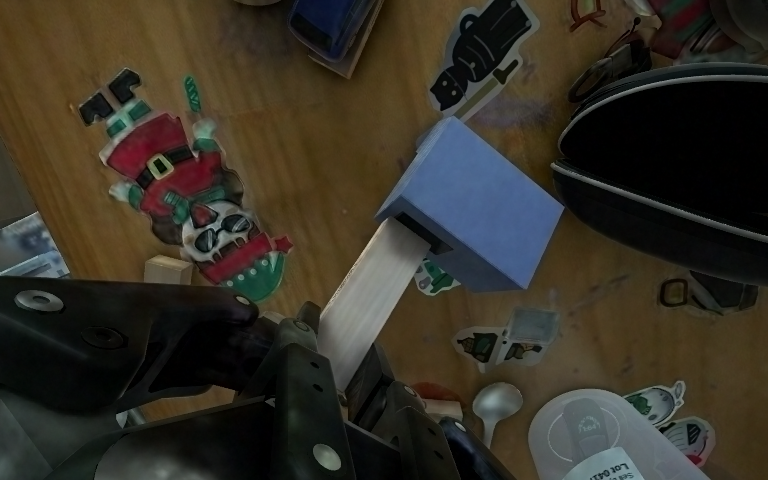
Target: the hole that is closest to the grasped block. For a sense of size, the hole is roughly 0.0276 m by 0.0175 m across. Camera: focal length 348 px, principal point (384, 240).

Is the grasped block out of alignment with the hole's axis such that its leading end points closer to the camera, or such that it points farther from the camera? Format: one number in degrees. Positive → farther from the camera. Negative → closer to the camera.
-0.6

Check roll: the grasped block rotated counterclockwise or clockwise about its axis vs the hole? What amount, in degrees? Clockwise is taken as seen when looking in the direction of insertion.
counterclockwise, 1.4°

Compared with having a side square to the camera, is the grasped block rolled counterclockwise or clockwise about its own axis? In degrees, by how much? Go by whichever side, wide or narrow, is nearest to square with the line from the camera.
clockwise, 10.2°

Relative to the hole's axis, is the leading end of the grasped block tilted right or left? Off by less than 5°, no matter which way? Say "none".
none

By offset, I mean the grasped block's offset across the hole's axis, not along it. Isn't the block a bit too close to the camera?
No

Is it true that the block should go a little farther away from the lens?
No
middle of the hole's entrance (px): (420, 234)
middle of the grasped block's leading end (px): (406, 233)
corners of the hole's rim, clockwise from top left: (391, 221), (404, 212), (451, 248), (434, 254)
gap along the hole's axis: 1.3 mm
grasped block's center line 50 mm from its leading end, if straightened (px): (350, 322)
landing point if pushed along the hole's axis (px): (407, 231)
